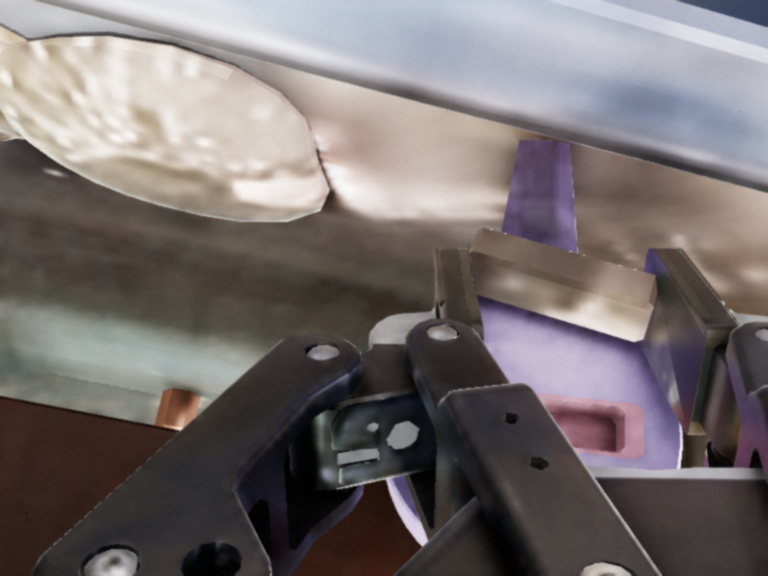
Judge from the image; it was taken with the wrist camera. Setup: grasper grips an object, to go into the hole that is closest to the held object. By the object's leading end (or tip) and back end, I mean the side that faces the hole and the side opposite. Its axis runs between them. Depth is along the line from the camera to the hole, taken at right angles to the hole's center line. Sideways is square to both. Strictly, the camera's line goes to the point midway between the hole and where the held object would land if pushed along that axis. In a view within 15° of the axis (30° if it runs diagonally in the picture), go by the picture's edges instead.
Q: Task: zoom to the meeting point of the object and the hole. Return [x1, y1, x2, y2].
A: [368, 110, 768, 510]
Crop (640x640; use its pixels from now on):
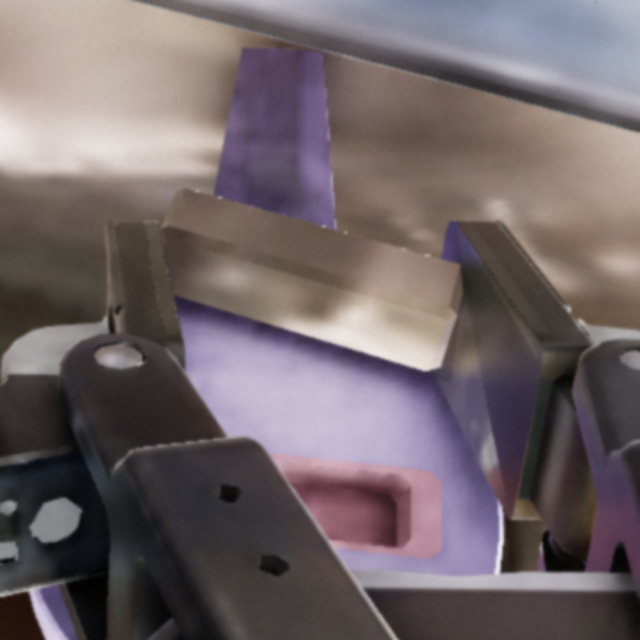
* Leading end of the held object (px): (301, 310)
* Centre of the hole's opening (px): (256, 494)
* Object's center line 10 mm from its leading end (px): (311, 266)
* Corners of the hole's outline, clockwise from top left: (108, 441), (411, 475), (410, 549), (100, 513)
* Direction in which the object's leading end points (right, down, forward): [0.04, 0.58, 0.81]
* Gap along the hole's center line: 3.6 mm
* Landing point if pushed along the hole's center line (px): (297, 321)
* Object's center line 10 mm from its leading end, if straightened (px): (312, 277)
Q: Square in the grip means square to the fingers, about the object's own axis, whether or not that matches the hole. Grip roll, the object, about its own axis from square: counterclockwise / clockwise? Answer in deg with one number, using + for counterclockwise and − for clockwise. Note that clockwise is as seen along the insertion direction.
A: -21
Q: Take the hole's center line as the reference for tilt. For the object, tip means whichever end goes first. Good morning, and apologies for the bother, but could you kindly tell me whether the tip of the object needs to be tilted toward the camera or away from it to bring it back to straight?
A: Away
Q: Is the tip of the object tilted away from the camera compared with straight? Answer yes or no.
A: no
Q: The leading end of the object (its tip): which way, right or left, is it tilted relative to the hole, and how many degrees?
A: Right, 3°
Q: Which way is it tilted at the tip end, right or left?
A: right
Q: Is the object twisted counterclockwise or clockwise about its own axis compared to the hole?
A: Clockwise
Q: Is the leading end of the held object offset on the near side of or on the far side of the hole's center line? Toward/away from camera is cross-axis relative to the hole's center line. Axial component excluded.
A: Far side
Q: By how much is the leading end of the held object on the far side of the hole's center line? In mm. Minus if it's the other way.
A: 25.4
